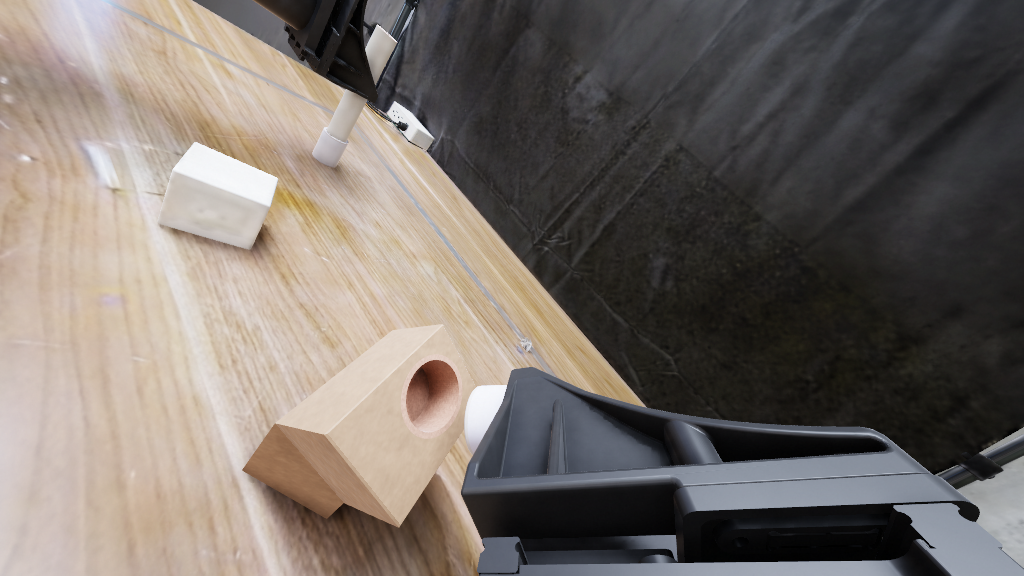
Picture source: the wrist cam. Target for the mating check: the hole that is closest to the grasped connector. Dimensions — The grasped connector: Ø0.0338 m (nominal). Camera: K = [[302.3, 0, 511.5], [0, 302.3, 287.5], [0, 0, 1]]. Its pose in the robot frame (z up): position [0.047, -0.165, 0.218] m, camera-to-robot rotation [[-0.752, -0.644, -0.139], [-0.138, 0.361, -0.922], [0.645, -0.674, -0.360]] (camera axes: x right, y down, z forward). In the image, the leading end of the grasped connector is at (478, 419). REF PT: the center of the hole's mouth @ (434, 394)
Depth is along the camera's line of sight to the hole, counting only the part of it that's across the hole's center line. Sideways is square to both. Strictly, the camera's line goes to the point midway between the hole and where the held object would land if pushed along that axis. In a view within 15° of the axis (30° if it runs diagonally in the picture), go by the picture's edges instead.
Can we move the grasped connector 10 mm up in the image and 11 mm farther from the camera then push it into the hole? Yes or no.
No. That move goes the wrong way. Tilt the grasped connector's back end 4.3° down in the image and 14.7° closer to the camera, pivoting on its leading end. Move the grasped connector 10 mm up in the image and 11 mm closer to the camera. Then slide it straight in.
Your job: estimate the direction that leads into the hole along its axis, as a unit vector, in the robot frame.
[0.45, -0.33, -0.83]
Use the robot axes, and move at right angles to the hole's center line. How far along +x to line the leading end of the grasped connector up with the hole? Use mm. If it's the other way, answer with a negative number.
13
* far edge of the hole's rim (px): (458, 397)
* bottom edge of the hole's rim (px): (428, 432)
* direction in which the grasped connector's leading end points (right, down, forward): [-0.94, 0.12, 0.31]
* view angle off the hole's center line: 42.2°
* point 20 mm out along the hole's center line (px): (461, 396)
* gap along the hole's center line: 23 mm
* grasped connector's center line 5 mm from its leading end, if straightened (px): (486, 420)
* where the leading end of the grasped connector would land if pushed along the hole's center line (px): (446, 416)
